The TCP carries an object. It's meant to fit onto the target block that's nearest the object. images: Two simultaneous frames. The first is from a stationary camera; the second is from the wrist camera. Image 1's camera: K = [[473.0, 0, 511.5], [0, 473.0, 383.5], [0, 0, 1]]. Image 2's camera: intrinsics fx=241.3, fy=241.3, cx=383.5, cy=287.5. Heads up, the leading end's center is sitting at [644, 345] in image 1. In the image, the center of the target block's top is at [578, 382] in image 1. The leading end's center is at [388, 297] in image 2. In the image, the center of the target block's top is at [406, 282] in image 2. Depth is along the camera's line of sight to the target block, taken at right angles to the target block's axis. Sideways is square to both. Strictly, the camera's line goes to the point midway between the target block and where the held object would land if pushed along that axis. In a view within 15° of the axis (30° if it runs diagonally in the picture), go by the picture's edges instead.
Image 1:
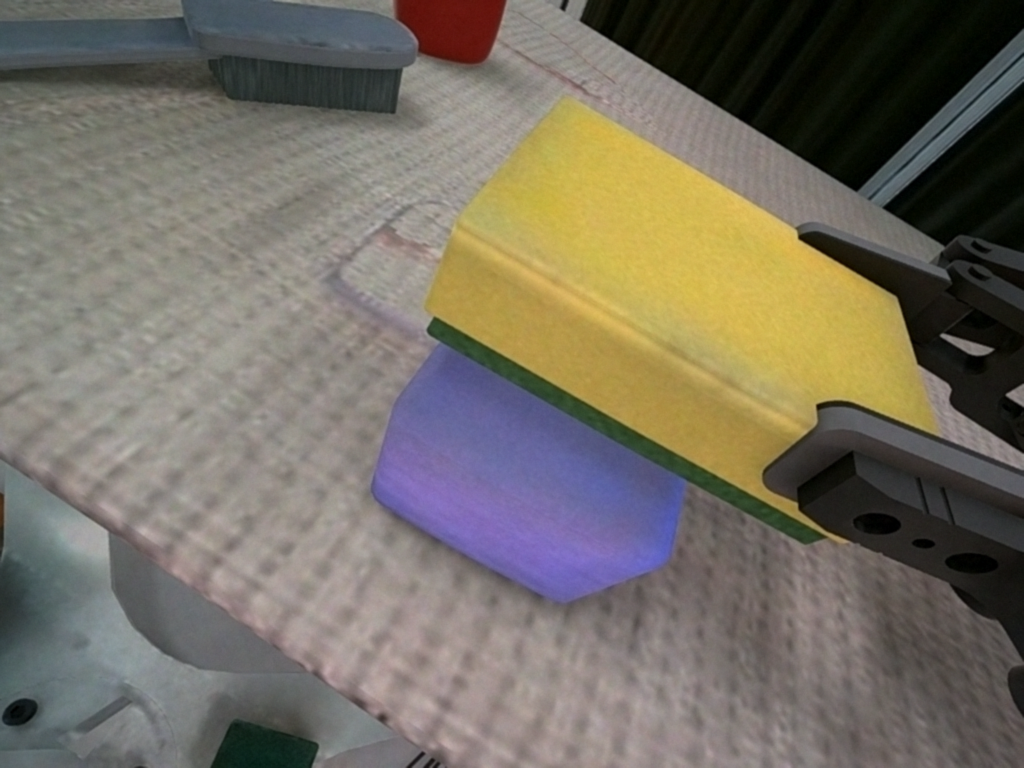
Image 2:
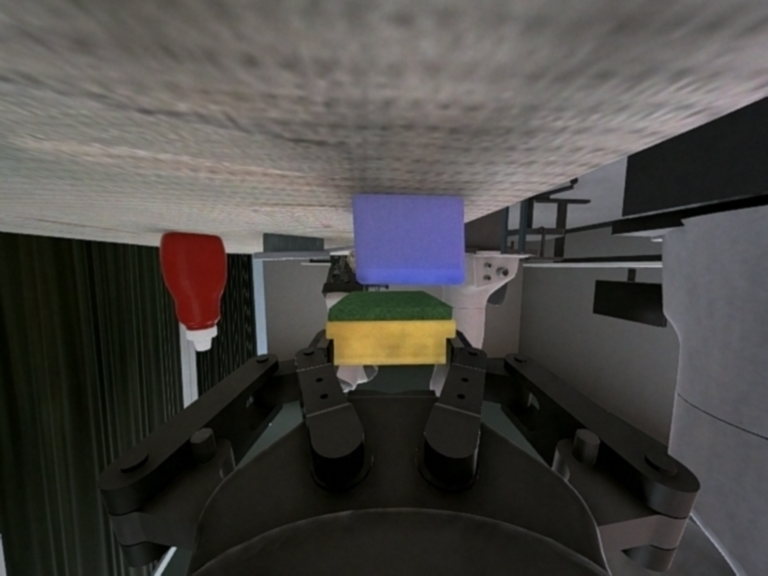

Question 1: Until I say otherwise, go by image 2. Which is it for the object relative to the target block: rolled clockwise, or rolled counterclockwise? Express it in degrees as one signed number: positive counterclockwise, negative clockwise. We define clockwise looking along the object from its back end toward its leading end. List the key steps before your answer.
Across its leading end, its midline runs from [342, 297] to [434, 296]
Matched to the target block, that would run from [341, 297] to [434, 296]
So it's rolled about 2° counterclockwise
=> 2

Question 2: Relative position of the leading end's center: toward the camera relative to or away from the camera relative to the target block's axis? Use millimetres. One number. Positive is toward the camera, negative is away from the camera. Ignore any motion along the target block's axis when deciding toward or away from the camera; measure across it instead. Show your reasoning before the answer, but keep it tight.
Image 2: leading end at [388, 297], target block at [406, 282]
Image 1: leading end at [644, 345], target block at [578, 382]
Let g be the gap along the axis, d the offset away from image 2's camera, and s the offset to the right in image 2
s ≈ -12.9 mm
In image 2 it looks 11.0 mm out along the axis: 1.0 g - 0.06 d = 11.0
In image 1 it looks 7.3 mm across the axis (right is positive): -0.96 d + 0.28 s = 7.3
Solving: g = 10.3 mm, d = -11.4 mm
=> 11.4

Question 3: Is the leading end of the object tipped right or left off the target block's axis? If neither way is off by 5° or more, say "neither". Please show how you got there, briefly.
Leading end at [388, 297]
20 mm back along its center line: [388, 324]
If it were straight, that would be at [388, 324]
The difference has a component of 0.6 px right
At about 1.36 px/mm, that's 0.6 / 1.36 = 0.4 mm
Its back end leans asin(0.4 / 20) = 1° that way, so its leading end points left
=> neither
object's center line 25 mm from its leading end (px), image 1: [707, 275]
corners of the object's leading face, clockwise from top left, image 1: [524, 195], [796, 354], [808, 550], [418, 332]
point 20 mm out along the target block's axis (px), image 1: [618, 332]
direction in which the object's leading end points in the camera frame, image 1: [-0.34, 0.54, 0.76]
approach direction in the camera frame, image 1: [-0.34, 0.56, 0.75]
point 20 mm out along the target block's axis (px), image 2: [405, 308]
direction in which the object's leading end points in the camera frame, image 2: [-0.01, -1.00, -0.08]
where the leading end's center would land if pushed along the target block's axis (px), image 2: [388, 282]
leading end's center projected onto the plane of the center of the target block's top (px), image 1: [623, 368]
